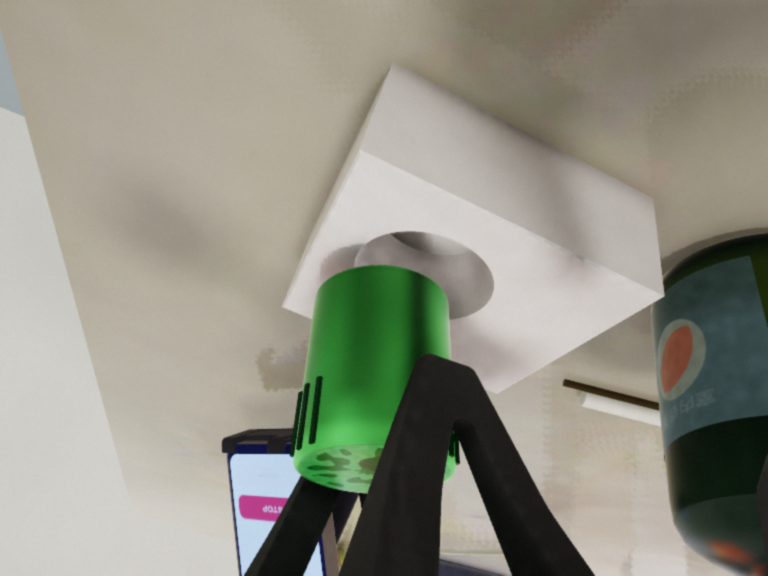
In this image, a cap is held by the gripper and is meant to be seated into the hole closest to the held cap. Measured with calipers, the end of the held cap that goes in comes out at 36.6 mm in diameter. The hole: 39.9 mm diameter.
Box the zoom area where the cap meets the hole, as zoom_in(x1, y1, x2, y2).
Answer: zoom_in(190, 180, 540, 530)
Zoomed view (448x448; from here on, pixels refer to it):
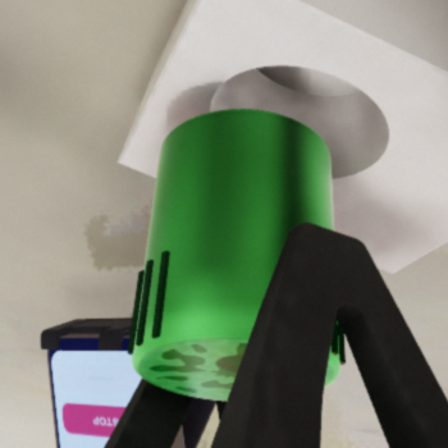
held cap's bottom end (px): [245, 161]
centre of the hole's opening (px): [297, 128]
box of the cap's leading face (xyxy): [160, 107, 330, 205]
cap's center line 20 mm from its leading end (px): [241, 244]
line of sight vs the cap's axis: 55 degrees
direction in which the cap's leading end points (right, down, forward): [0.03, -0.80, 0.60]
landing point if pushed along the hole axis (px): [255, 122]
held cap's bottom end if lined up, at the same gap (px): [288, 167]

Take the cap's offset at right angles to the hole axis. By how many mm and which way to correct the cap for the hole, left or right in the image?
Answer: 9 mm right

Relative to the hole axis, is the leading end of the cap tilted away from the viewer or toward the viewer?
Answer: away

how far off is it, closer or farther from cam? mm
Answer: farther, 2 mm

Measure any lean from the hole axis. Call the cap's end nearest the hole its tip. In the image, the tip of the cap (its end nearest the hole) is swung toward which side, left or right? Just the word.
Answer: left

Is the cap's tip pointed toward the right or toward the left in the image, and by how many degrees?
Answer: Toward the left, 10°
